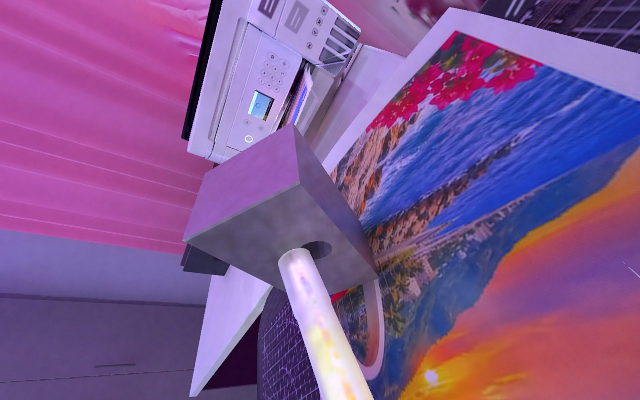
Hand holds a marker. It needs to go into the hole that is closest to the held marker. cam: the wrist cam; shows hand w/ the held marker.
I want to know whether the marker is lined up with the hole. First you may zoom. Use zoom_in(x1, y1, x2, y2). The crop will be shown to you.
zoom_in(190, 200, 380, 390)
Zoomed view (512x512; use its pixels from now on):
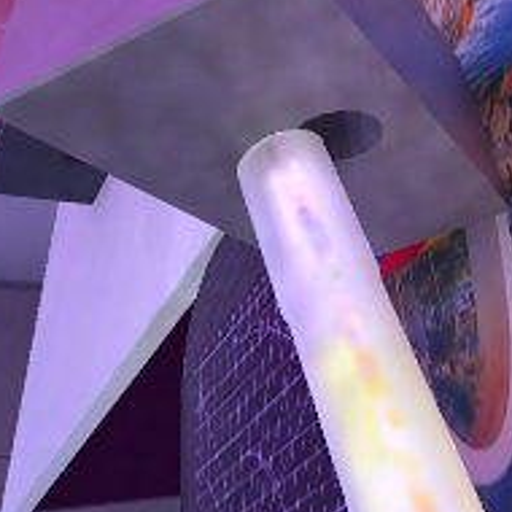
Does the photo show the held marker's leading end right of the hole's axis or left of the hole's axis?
left
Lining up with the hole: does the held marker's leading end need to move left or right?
right
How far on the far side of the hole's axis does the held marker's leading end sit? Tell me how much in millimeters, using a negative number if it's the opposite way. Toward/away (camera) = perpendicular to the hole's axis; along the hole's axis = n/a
-1.1
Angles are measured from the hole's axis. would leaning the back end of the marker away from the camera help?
yes
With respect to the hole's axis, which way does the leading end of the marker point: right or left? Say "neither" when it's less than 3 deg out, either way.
left
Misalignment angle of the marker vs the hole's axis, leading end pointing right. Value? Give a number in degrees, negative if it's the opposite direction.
-15
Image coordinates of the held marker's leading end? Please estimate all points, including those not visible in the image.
(278, 152)
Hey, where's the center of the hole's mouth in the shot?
(337, 137)
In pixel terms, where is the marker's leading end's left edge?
(234, 168)
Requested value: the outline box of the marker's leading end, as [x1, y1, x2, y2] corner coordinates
[234, 123, 320, 180]
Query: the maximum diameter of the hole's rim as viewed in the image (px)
92 px
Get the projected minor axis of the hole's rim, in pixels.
49 px
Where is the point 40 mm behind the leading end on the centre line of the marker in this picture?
(389, 446)
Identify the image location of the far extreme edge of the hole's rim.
(338, 160)
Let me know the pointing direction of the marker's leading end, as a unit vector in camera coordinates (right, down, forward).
[-0.39, -0.64, 0.67]
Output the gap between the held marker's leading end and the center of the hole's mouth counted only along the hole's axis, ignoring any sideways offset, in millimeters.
2.1 mm
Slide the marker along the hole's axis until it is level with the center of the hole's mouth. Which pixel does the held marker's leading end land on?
(277, 141)
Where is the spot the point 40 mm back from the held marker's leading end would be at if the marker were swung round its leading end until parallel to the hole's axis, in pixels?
(300, 479)
